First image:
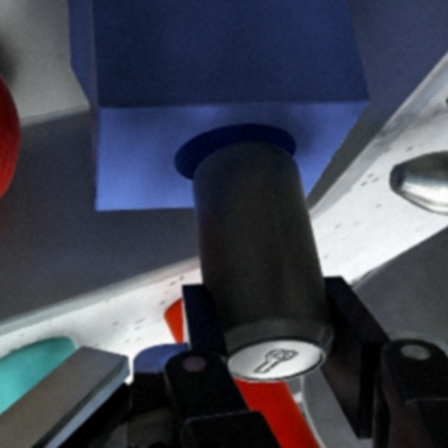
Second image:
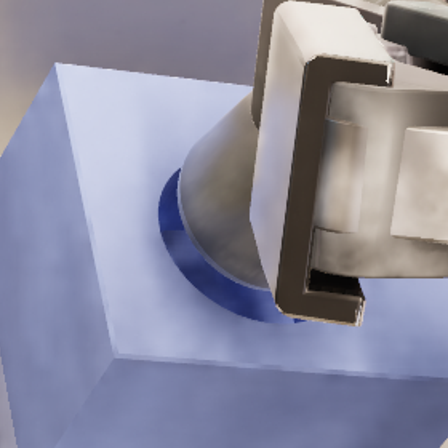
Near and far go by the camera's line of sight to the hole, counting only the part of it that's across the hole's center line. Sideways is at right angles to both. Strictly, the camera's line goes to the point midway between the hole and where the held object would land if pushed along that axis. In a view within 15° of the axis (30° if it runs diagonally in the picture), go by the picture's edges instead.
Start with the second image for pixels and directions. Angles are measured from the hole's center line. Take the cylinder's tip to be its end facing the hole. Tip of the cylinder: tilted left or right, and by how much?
Left by 9°
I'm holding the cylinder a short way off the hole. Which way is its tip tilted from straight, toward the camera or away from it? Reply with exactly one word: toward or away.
away
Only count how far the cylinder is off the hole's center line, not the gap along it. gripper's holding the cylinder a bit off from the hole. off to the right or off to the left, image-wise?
to the left
